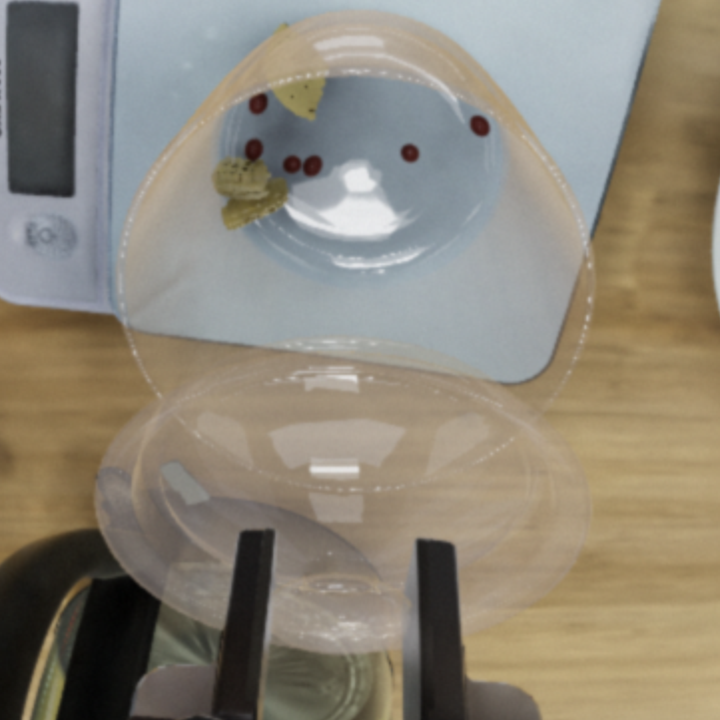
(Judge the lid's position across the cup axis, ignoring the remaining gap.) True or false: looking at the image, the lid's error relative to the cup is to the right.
False
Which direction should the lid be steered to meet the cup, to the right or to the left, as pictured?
It should be steered to the right.
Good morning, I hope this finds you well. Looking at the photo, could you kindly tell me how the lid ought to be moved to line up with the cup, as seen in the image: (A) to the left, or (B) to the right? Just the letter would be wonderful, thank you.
B
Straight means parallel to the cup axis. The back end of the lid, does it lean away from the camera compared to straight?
Yes
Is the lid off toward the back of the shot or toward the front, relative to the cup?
Toward the back
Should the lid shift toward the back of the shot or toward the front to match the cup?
Toward the front
